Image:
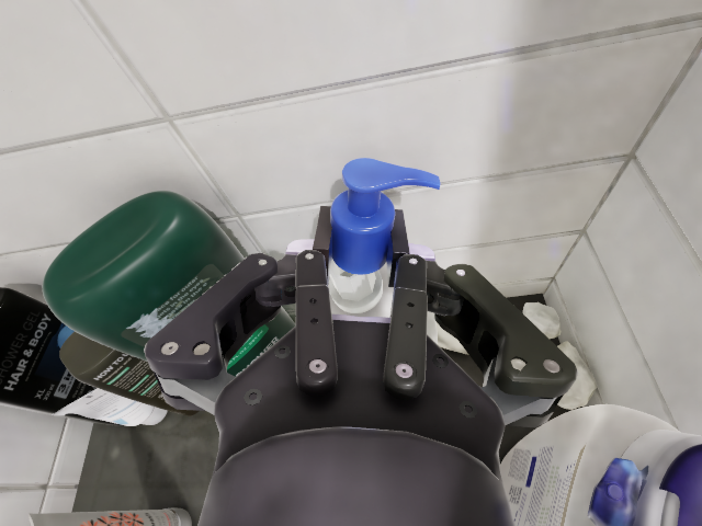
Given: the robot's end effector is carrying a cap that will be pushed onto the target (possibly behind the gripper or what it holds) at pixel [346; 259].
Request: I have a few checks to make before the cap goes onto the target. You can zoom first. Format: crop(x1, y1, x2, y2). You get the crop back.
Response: crop(270, 120, 440, 290)
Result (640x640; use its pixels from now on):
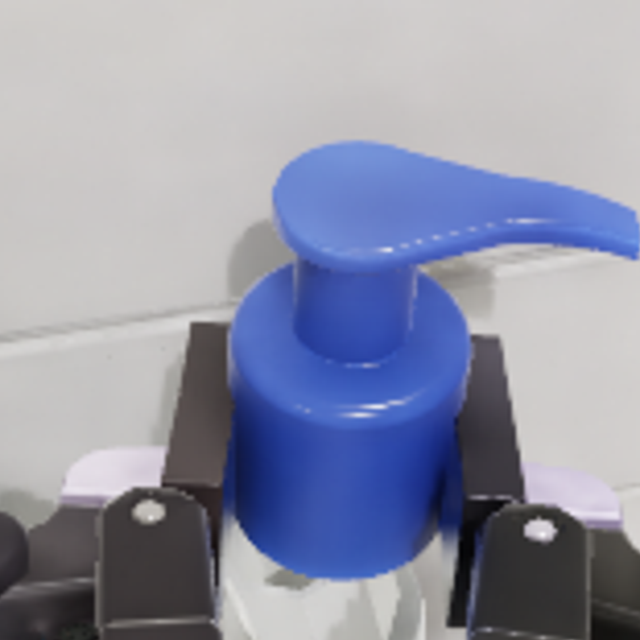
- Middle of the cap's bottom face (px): (338, 492)
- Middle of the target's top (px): (289, 522)
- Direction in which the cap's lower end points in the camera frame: [-0.03, 0.62, 0.79]
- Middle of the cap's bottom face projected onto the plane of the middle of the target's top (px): (345, 518)

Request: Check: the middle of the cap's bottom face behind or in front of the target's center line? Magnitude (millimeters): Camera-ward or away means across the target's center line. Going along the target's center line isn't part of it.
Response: In front, 2.3 mm

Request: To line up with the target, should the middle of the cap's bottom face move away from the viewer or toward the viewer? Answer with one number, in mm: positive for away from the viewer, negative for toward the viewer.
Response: 2.3

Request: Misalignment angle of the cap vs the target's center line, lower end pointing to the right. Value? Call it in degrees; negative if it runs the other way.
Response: -13

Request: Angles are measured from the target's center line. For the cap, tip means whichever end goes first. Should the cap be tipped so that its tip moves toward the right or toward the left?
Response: Its tip should move toward the right.

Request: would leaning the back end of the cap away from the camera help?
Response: no

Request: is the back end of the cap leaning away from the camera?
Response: yes

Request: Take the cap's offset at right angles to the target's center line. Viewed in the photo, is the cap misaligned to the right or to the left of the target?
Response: Right
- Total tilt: 14°
